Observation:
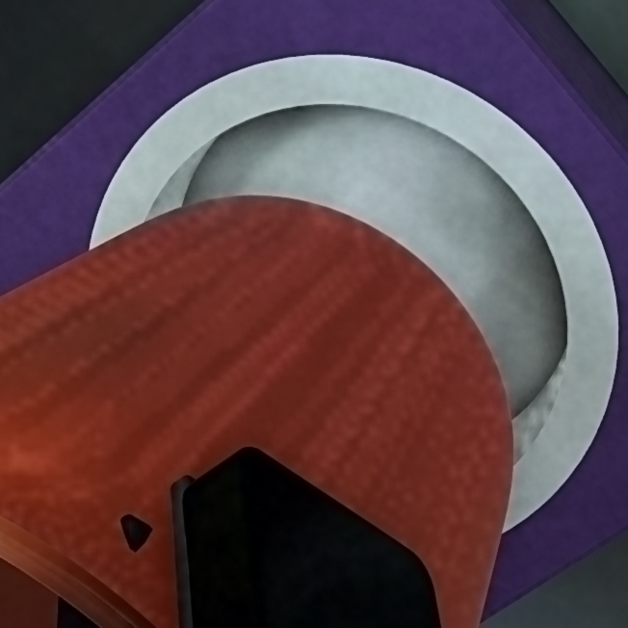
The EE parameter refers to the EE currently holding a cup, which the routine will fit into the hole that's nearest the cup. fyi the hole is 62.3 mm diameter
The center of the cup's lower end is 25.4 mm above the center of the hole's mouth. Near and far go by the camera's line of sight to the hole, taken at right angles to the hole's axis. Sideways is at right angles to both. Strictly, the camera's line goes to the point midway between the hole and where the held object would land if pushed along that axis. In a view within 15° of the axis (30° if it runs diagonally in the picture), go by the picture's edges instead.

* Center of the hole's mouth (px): (341, 322)
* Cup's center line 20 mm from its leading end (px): (225, 489)
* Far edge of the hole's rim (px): (240, 487)
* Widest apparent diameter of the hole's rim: 449 px
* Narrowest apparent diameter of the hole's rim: 405 px
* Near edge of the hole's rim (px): (452, 138)
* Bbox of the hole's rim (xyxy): [129, 105, 565, 524]
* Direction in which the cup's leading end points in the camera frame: [0.35, -0.33, 0.88]
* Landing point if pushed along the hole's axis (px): (338, 328)
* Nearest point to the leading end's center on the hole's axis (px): (295, 397)

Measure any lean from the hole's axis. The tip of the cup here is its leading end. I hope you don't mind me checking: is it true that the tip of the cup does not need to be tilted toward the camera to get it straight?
Yes

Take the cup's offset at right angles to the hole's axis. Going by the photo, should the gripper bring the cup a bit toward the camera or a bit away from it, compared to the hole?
A bit toward the camera, 1.1 mm.

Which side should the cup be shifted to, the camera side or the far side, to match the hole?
The camera side, 1.1 mm.
